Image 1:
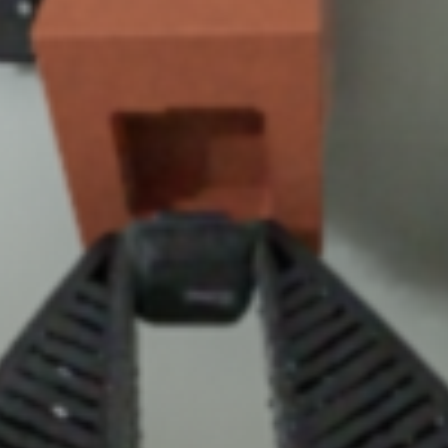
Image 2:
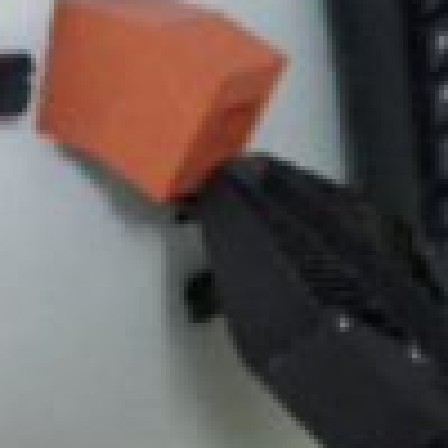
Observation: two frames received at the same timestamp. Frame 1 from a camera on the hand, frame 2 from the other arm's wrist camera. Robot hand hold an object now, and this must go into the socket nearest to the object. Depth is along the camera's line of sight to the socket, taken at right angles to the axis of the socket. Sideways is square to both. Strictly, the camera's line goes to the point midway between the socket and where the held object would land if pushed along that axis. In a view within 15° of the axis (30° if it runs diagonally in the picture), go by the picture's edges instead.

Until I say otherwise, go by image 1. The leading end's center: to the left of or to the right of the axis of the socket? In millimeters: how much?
Right, 1.1 mm
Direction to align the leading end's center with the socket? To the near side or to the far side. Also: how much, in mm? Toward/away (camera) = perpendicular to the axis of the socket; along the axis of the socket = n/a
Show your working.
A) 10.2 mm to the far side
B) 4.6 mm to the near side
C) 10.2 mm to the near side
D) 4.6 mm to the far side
Image 1: leading end at [191, 236], socket at [192, 167]
Image 2: leading end at [216, 172], socket at [225, 134]
Let g be the gap along the axis, d the offset away from image 1's camera, and s the offset to the right in image 1
s ≈ 1.1 mm
In image 1 it looks 9.5 mm out along the axis: 0.7 g + 0.72 d = 9.5
In image 2 it looks 9.6 mm across the axis (down is positive): 0.97 d - 0.26 s = 9.6
Solving: g = 3.1 mm, d = 10.2 mm
So: C
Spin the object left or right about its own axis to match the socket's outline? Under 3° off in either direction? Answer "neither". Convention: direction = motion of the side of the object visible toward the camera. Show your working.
Across its leading end, its midline runs from [154, 235] to [227, 237]
Matched to the socket, that would run from [154, 240] to [227, 233]
So it's rolled about 10° right
So: Left
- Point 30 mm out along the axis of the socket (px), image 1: [166, 350]
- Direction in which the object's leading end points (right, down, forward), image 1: [-0.05, -0.64, 0.77]
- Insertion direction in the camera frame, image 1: [0.09, -0.64, 0.76]
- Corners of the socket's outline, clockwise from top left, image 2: [220, 109], [259, 98], [229, 158], [190, 171]
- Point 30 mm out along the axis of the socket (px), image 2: [313, 194]
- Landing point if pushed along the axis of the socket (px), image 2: [208, 166]
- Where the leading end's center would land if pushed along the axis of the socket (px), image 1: [193, 220]
